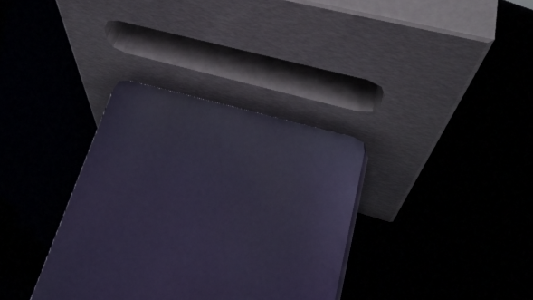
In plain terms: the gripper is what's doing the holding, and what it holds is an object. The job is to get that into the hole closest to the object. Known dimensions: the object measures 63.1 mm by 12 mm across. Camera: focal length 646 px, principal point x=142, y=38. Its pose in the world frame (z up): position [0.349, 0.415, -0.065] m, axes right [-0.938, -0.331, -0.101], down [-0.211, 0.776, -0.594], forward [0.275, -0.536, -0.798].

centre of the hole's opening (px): x=235, y=65
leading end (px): x=237, y=110
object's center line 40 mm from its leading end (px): x=189, y=273
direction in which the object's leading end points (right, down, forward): [0.33, -0.85, 0.41]

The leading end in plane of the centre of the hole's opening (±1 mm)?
yes
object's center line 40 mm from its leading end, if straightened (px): x=186, y=266
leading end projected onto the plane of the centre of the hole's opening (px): x=238, y=107

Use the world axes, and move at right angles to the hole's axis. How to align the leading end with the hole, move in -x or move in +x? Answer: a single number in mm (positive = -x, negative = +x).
-1.1

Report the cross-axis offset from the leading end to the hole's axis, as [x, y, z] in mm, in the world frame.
[1.1, 0.0, 18.2]

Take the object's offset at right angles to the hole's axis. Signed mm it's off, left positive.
-3.8 mm

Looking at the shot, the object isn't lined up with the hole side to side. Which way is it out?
Right

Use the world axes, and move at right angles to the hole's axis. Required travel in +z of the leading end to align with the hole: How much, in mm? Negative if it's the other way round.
18.2

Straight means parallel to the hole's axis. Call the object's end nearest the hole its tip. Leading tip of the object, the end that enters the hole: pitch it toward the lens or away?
Away

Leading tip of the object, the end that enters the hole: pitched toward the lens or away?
Toward the lens

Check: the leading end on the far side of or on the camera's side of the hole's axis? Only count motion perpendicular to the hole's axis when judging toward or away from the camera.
far side

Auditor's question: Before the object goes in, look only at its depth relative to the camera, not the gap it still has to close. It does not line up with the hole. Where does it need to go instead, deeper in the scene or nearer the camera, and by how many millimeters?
Nearer the camera, 17.8 mm

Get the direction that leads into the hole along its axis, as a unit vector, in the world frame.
[-0.02, -1.00, 0.00]

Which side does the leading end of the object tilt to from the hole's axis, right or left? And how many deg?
left, 2°
